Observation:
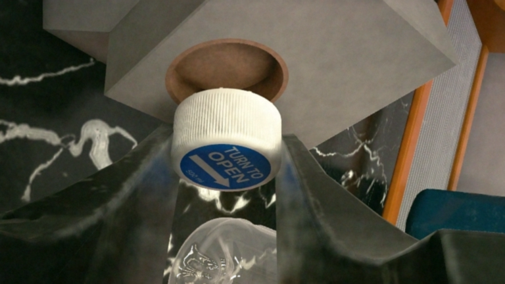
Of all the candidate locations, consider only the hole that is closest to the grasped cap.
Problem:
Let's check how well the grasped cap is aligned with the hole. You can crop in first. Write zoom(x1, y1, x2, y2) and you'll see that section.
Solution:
zoom(90, 20, 310, 240)
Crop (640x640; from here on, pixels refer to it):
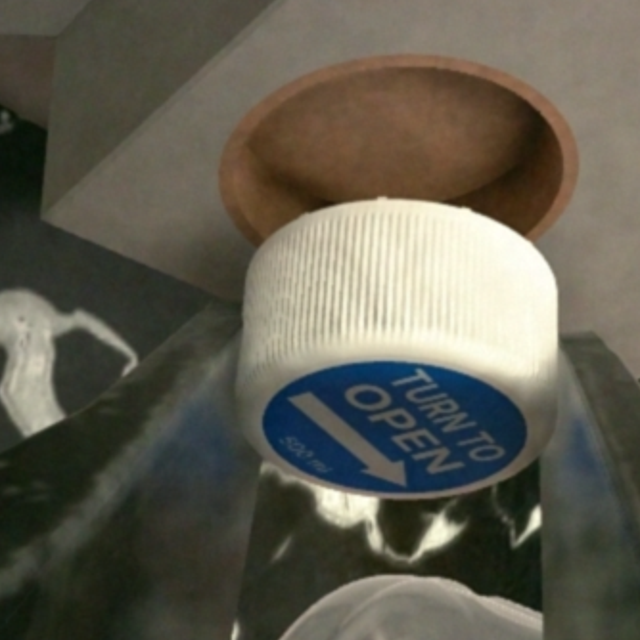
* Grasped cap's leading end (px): (402, 293)
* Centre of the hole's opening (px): (400, 182)
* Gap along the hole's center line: 6 mm
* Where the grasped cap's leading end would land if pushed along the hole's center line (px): (398, 241)
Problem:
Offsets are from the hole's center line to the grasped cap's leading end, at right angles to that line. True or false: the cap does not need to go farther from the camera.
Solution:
True
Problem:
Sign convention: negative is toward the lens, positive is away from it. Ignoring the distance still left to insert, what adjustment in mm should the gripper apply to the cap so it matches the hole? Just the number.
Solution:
-9
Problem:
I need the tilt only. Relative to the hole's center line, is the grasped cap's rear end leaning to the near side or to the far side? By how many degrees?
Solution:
0 deg
